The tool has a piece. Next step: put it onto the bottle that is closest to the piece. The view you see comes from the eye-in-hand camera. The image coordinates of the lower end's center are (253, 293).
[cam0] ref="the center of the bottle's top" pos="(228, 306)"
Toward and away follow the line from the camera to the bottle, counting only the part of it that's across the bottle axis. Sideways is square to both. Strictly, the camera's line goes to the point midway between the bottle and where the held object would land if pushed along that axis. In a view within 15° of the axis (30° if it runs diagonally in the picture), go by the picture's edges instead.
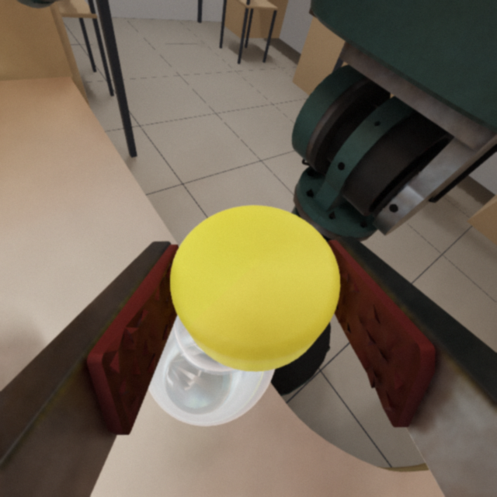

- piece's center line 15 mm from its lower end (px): (254, 269)
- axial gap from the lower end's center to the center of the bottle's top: 17 mm
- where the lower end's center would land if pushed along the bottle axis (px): (242, 313)
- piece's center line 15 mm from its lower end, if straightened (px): (268, 269)

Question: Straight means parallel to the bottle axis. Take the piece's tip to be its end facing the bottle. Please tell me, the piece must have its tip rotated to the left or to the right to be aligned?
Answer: To the left.

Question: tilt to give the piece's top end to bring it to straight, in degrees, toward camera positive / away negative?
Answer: -6°

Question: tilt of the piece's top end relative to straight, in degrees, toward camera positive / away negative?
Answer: +6°

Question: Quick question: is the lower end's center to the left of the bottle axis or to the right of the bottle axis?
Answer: right

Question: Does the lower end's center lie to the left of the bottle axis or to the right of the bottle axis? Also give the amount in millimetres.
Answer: right, 5 mm
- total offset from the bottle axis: 5 mm
